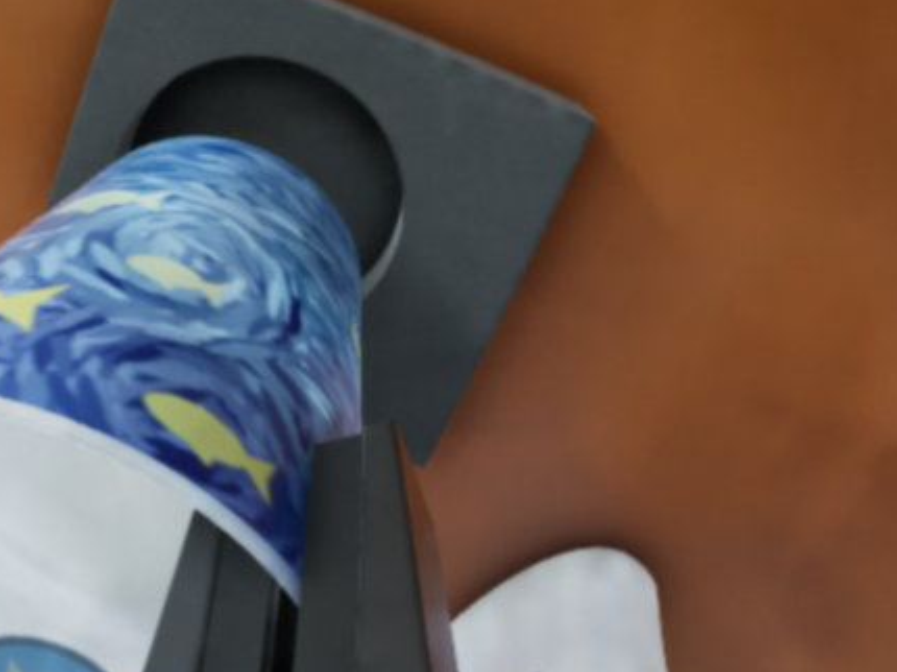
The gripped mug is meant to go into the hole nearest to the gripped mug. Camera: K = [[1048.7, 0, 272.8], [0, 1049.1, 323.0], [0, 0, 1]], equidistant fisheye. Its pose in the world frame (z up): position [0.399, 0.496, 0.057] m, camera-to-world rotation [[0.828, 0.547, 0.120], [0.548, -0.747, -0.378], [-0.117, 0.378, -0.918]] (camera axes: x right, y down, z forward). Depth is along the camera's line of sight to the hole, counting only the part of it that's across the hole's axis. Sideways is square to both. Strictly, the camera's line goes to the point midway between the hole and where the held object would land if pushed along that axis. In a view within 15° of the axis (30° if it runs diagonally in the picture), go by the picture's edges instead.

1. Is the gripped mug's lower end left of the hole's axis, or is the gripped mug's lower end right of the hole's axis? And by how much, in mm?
left, 1.1 mm

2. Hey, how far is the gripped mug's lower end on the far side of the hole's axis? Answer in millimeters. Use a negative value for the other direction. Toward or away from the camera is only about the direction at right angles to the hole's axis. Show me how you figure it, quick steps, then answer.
Leading end at (219, 262), hole at (254, 203)
Gap along the axis ≈ 18.7 mm
Pushed straight in, it lands at (231, 237)
Its miss has a component of 40.7 px farther from the camera
Scale that way ≈ 3.96 px/mm
Offset = 40.7 / 3.96 = 10.3 mm
Final answer: 10.3

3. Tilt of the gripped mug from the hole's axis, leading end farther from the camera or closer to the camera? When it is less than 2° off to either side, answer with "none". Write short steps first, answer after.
If it were straight, the gripped mug would be seen about 21° from end-on
It's seen about 36° from end-on
Its back end leans 36 - 21 = 15° farther from the camera, so its leading end points closer to the camera
Final answer: closer

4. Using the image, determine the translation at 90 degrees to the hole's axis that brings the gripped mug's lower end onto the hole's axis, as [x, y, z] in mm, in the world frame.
[-0.3, 10.3, 0.0]

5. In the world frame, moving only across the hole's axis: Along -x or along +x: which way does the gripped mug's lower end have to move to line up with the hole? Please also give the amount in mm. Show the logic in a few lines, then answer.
Move right ≈ 1.1 mm, along [0.99, 0.13, 0.00]
Move farther from the camera ≈ -10.3 mm, along [0.13, -0.99, 0.00]
x: 1.1 × 0.99 + -10.3 × 0.13 = -0.3 mm
Final answer: -x, 0.3 mm

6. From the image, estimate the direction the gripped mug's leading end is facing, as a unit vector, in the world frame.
[-0.03, 0.25, -0.97]

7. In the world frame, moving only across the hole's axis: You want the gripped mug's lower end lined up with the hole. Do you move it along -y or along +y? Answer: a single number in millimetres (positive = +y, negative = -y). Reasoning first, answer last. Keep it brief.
Move right ≈ 1.1 mm, along [0.99, 0.13, 0.00]
Move farther from the camera ≈ -10.3 mm, along [0.13, -0.99, 0.00]
y: 1.1 × 0.13 + -10.3 × -0.99 = 10.3 mm
Final answer: 10.3

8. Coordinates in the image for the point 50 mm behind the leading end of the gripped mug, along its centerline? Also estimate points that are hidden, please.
(148, 402)

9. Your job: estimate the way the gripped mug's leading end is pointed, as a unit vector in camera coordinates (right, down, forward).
[0.23, -0.57, 0.79]

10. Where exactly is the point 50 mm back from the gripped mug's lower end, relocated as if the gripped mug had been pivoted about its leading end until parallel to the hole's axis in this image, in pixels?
(173, 352)
